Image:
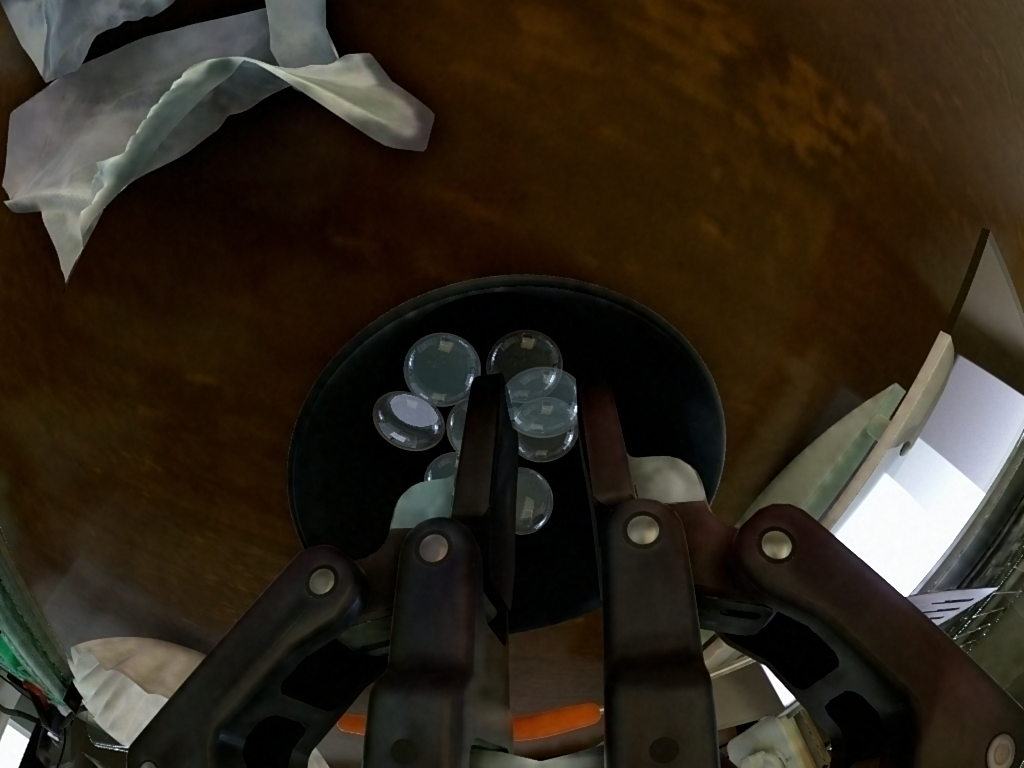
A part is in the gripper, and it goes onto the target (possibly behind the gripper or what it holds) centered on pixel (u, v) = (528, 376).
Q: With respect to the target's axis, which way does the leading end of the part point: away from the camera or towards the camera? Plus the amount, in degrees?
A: Towards, 12°

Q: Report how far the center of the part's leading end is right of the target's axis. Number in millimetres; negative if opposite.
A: 1.9

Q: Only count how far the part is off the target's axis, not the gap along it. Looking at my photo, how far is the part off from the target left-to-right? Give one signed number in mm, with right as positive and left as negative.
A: +1.9 mm

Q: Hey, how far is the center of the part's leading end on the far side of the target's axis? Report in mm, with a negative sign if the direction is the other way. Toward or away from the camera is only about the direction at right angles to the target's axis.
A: 3.2

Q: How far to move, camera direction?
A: 3.2 mm toward the camera.

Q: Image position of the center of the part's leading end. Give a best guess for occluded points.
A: (542, 393)

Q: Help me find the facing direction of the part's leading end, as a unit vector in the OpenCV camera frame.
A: [0.03, -0.65, 0.76]

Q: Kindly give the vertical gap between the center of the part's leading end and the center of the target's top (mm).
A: 4.6 mm

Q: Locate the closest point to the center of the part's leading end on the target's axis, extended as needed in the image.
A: (530, 384)

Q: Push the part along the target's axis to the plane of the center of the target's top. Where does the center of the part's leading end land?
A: (539, 385)
